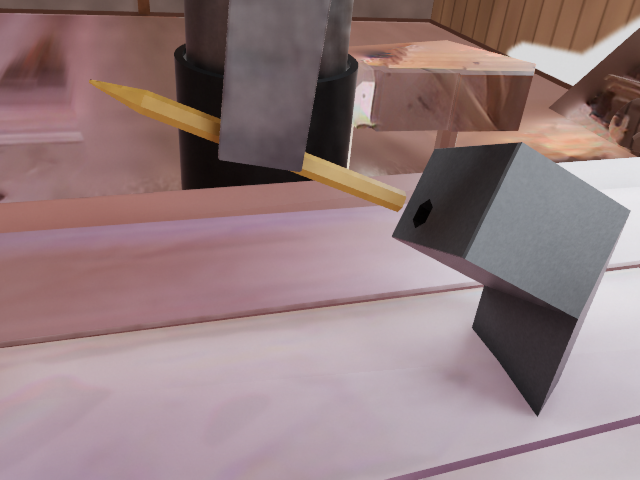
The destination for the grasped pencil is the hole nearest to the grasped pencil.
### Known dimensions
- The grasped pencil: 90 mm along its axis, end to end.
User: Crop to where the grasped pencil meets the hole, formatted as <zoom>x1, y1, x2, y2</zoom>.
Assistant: <zoom>310, 110, 460, 260</zoom>
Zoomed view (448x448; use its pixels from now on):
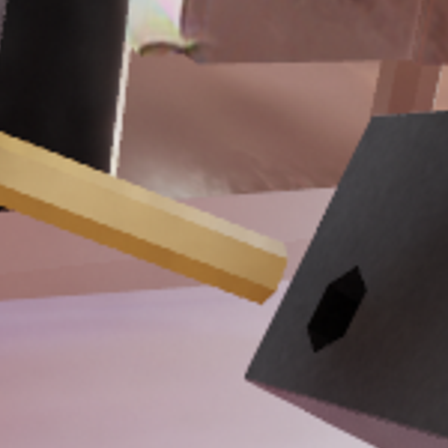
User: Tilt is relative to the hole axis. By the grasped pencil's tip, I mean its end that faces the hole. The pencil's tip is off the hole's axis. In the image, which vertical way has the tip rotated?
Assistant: Up
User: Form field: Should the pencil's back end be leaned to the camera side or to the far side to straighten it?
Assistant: The back end should be leaned 3.4° to the camera side.
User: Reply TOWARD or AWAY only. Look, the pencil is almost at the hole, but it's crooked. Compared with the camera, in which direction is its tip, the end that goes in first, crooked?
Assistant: TOWARD
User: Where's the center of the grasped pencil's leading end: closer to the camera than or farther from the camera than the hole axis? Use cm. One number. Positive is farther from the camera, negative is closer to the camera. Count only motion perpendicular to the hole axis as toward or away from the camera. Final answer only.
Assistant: 0.05
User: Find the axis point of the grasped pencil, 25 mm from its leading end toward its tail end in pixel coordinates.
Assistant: (37, 183)
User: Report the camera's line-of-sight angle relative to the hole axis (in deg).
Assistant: 65.3°
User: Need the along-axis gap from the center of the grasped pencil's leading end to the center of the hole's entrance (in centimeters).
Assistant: 0.74 cm
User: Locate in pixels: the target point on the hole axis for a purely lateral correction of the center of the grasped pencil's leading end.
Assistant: (274, 275)
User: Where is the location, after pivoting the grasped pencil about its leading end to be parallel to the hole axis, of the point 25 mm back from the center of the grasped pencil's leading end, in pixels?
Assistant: (53, 154)
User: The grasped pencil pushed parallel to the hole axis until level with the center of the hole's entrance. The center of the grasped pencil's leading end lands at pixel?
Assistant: (334, 308)
